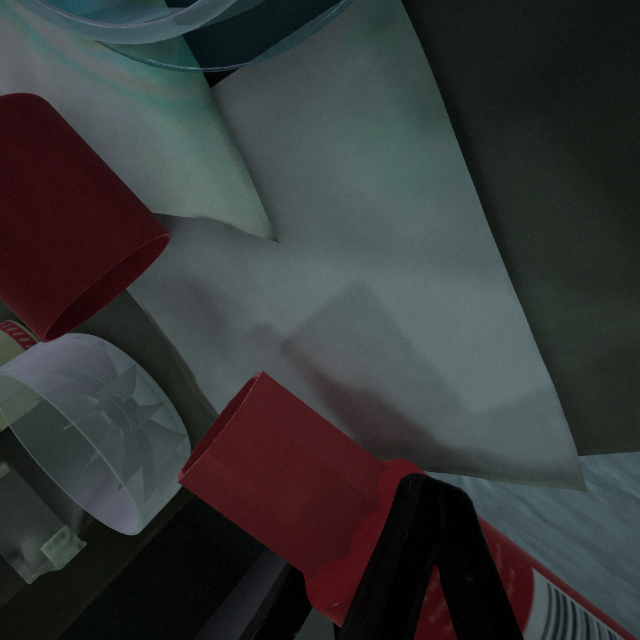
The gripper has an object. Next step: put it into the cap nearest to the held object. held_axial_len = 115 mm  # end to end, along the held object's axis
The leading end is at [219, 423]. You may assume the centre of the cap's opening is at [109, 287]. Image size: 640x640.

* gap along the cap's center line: 3.56 cm
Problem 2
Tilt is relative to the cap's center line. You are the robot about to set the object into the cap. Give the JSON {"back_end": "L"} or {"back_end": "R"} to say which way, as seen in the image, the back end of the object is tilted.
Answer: {"back_end": "R"}
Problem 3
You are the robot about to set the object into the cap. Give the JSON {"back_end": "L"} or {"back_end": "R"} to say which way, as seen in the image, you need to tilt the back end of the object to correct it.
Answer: {"back_end": "L"}
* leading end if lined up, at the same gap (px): [227, 411]
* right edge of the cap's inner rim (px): [168, 237]
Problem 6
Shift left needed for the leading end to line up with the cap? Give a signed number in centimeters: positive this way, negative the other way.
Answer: -0.29
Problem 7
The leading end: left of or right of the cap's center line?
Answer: left
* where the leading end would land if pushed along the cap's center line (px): [95, 293]
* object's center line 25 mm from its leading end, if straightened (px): [301, 510]
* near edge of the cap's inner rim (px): [100, 276]
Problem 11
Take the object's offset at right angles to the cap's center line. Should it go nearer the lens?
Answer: No
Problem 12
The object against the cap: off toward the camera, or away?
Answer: toward the camera
